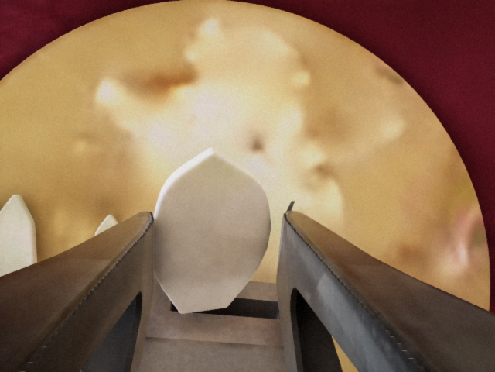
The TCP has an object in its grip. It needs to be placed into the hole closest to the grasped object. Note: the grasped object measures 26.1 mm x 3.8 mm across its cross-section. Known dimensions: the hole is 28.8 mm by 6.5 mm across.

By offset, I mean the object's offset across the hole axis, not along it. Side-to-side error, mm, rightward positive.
-5.9 mm
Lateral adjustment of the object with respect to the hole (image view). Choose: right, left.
Right
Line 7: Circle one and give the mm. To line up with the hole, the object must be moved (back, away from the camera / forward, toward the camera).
Back, away from the camera, 5.9 mm
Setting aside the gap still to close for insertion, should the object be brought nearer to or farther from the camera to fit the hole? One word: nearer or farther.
farther
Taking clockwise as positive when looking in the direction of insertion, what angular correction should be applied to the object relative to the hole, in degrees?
10°
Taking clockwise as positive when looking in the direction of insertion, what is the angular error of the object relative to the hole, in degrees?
-10°
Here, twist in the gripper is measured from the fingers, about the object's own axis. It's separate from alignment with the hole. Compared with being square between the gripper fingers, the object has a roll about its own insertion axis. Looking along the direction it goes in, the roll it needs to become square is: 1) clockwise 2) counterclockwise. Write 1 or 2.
1
